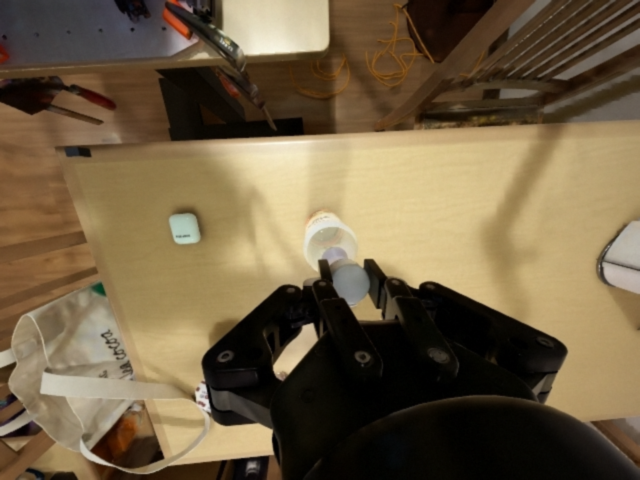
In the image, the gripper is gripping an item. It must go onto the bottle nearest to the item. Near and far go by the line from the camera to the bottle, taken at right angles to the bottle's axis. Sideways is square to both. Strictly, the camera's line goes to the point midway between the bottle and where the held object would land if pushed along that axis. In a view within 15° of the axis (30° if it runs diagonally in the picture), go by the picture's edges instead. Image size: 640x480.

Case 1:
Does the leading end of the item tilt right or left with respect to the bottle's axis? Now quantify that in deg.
Left, 5°

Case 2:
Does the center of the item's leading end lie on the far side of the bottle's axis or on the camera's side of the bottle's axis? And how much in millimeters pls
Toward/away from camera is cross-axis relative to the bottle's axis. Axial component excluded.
Camera's side, 0.7 mm

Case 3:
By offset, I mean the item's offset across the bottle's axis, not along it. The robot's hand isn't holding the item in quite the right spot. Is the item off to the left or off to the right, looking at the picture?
It's off to the right.

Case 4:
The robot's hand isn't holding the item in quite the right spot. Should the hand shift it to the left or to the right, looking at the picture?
It should shift it to the left.

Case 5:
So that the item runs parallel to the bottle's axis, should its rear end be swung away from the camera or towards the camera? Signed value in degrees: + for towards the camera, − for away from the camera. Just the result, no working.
-13
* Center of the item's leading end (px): (343, 277)
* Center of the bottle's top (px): (338, 268)
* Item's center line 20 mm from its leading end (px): (348, 282)
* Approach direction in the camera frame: [-0.06, -0.26, 0.96]
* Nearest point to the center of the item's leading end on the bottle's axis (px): (341, 278)
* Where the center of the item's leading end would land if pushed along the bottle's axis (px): (339, 266)
